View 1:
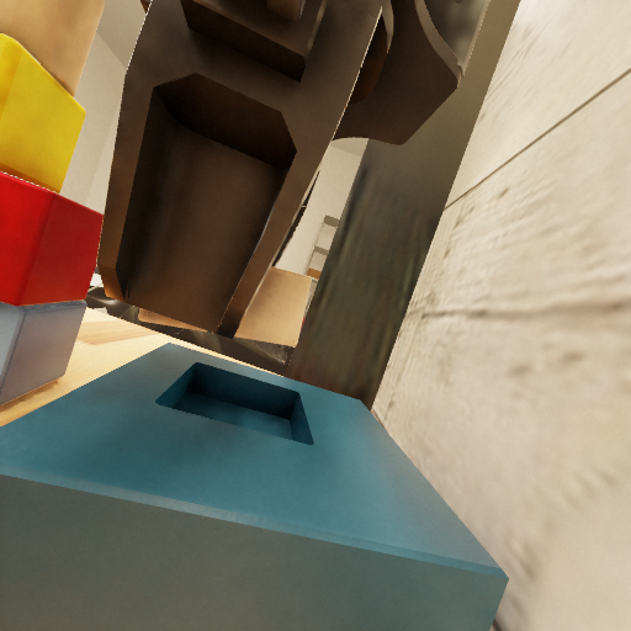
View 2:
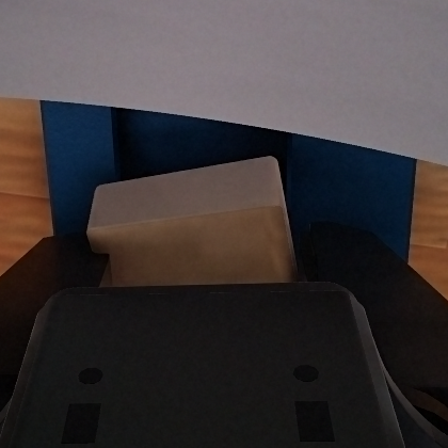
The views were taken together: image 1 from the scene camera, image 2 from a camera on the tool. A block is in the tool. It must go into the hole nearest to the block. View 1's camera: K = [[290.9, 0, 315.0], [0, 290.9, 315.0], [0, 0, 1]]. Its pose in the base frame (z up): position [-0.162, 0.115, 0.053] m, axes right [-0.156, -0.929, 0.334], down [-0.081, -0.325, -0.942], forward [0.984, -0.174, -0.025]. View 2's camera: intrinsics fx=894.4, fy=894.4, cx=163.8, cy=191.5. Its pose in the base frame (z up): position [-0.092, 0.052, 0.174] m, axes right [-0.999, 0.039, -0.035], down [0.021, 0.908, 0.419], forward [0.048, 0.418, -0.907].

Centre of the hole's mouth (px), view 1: [244, 396]
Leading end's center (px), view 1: [222, 325]
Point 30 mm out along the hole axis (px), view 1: [285, 279]
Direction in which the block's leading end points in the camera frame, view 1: [-0.22, 0.98, 0.03]
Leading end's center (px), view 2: [201, 243]
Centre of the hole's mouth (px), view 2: [202, 152]
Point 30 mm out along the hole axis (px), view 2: [203, 229]
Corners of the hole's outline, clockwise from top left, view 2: [108, 69], [294, 64], [290, 229], [119, 232]
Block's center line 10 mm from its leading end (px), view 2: [201, 280]
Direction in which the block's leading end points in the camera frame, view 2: [0.04, -0.52, 0.85]
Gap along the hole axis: 15 mm
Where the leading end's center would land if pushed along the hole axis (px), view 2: [201, 205]
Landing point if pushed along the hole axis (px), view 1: [202, 383]

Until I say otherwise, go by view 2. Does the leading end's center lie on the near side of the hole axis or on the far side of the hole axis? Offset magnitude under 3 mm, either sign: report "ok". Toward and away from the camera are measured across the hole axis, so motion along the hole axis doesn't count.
Far side

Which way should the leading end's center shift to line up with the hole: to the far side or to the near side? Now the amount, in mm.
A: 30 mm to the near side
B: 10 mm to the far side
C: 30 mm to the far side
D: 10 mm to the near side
D

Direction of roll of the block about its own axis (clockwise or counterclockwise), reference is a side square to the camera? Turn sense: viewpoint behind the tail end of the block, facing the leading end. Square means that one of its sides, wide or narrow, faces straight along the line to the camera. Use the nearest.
Counterclockwise

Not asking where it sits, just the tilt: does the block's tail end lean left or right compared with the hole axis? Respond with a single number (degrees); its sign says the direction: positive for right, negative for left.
-1

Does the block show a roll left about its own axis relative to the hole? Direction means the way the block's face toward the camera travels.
Yes

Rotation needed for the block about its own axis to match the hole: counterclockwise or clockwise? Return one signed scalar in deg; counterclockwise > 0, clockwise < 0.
-10

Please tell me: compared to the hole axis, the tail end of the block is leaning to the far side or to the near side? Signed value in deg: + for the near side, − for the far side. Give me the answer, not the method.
-7

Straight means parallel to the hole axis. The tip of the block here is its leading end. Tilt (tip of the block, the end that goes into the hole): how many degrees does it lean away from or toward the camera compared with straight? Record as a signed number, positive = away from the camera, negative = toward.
-7°
